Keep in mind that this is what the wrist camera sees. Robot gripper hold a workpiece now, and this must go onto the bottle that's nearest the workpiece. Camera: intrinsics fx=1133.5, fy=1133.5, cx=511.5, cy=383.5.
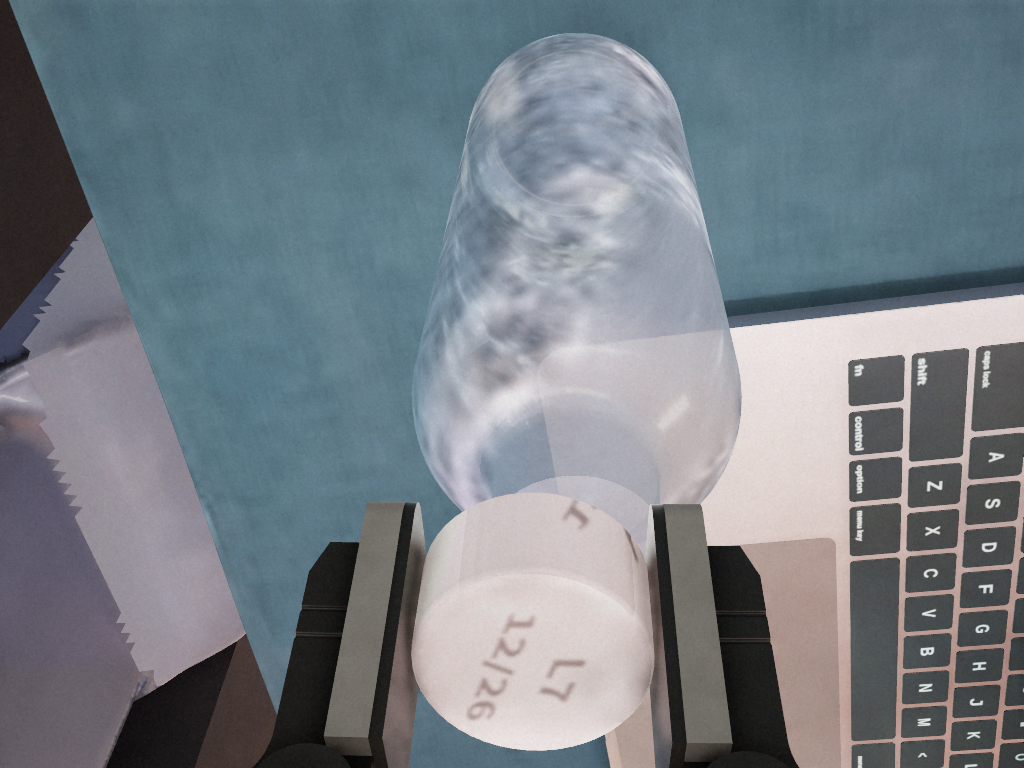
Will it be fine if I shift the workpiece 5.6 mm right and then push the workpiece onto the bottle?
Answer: No. Tilt the workpiece's back end 4 degrees away from the camera, pivoting on its leading end. Then make that move, and push it straight on.
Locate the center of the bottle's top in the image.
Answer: (575, 544)
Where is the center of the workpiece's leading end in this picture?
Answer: (535, 583)
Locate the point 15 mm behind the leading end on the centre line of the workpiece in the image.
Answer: (531, 658)
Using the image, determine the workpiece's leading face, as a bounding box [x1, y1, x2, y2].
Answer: [423, 491, 648, 667]
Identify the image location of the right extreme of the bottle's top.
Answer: (664, 547)
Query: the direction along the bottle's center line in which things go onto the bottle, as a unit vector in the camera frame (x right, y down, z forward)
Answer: [0.05, -0.56, 0.83]
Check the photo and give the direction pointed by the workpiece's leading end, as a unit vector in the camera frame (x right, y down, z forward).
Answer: [0.05, -0.50, 0.86]
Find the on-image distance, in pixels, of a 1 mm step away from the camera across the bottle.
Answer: 5.1
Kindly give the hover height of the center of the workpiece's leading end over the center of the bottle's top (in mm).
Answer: 8.1 mm
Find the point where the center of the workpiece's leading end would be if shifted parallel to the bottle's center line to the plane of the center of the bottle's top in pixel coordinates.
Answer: (537, 545)
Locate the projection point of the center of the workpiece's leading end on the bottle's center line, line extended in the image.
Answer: (575, 582)
